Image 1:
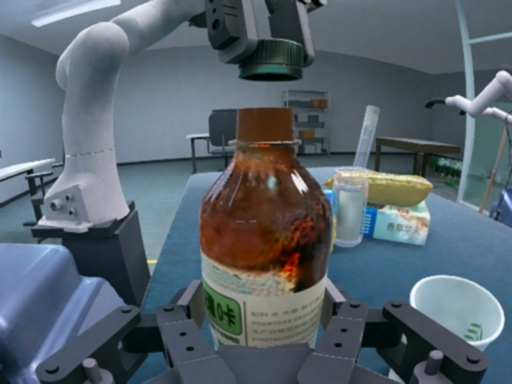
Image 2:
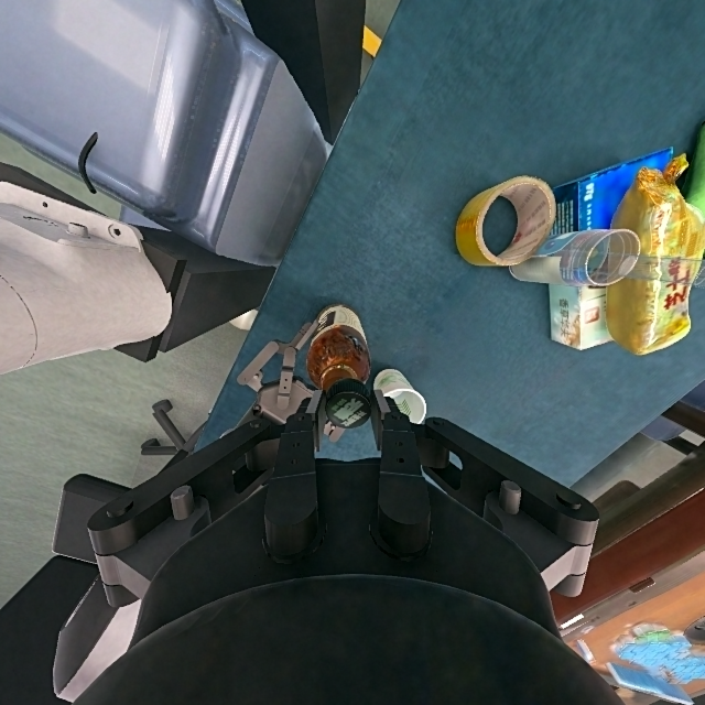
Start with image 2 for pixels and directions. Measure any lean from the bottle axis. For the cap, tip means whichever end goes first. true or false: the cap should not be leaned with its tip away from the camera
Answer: false
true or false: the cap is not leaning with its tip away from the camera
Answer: true
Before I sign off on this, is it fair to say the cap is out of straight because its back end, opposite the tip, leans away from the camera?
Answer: Yes
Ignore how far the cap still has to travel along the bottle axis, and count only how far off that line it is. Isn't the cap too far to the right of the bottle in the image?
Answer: Yes
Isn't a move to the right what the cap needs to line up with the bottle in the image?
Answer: No
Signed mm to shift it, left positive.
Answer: 7.4 mm
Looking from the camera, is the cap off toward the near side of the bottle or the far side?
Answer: Near side
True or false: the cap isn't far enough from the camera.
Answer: True
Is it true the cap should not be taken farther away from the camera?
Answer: No
